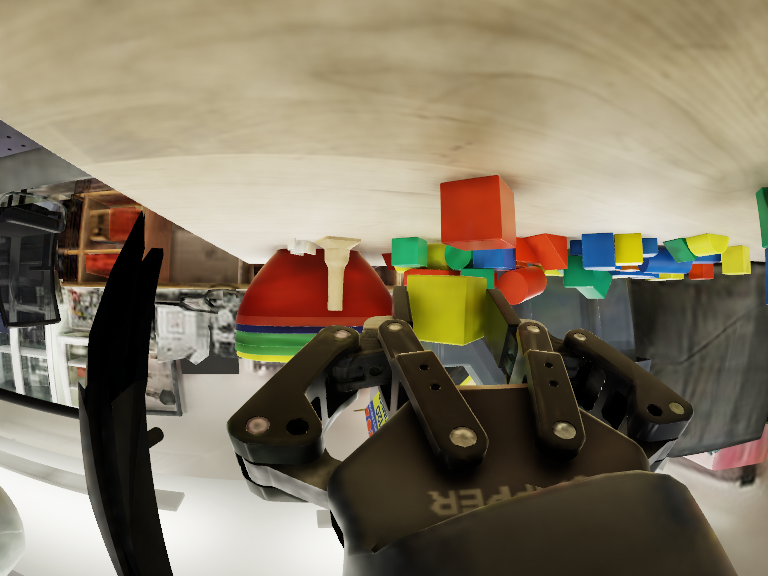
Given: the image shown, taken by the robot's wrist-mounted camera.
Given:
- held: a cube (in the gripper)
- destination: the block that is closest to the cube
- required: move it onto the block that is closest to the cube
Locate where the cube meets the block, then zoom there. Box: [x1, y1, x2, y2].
[300, 170, 540, 410]
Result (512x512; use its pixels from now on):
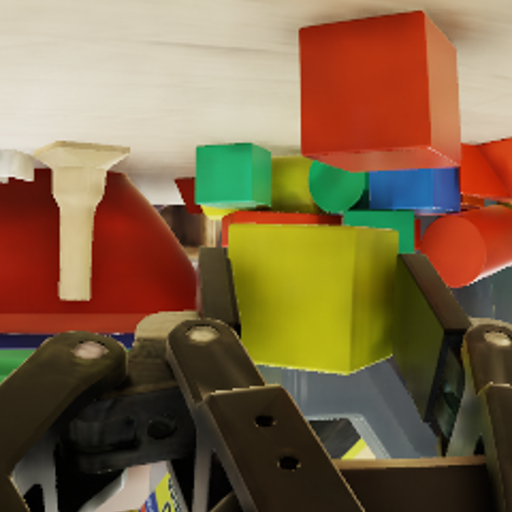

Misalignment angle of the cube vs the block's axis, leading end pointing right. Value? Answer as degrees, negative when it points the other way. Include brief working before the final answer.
Leading end at [317, 226]
20 mm back along its center line: [314, 317]
If it were straight, that would be at [317, 317]
The difference has a component of 2.9 px left
At about 4.53 px/mm, that's 2.9 / 4.53 = 0.6 mm
Its rear end leans asin(0.6 / 20) = 2° that way, so its leading end points right
Answer: +2

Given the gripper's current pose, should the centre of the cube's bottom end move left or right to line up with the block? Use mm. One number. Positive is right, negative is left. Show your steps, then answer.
Leading end at [317, 226], block at [385, 161]
Gap along the axis ≈ 14.9 mm
Pushed straight on, it lands at [317, 159]
Its miss has a component of 68.3 px left
Scale that way ≈ 4.45 px/mm
Offset = 68.3 / 4.45 = 15.3 mm
Answer: +15.3

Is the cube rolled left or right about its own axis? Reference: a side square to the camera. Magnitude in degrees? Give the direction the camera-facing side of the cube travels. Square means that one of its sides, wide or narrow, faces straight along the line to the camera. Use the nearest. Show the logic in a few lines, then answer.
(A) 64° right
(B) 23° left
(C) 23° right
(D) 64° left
Across its leading end, its midline runs from [260, 225] to [379, 228]
Square to the camera, that would run from [252, 224] to [382, 228]
So it's rolled about 23° left
Answer: B

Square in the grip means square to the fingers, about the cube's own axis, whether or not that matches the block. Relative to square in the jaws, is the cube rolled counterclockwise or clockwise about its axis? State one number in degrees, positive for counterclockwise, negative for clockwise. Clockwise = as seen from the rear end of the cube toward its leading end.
+34

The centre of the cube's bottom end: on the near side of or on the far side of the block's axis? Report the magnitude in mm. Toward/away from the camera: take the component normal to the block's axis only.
Hard to tell from this view: probably between 11.0 mm to the near side and 3.0 mm to the far side. I'd look again from closer, or from another side.

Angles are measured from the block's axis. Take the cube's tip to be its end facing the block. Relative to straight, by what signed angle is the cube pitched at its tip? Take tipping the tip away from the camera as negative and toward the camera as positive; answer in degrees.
+2°

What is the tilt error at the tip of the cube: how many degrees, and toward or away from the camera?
2° toward the camera

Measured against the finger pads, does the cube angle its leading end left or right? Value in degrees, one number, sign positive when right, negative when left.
0

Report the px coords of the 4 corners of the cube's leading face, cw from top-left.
[227, 223], [355, 225], [399, 230], [287, 227]

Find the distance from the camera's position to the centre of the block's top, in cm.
17.2 cm

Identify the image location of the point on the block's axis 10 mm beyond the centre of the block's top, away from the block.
[386, 206]

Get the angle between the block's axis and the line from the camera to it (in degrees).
82
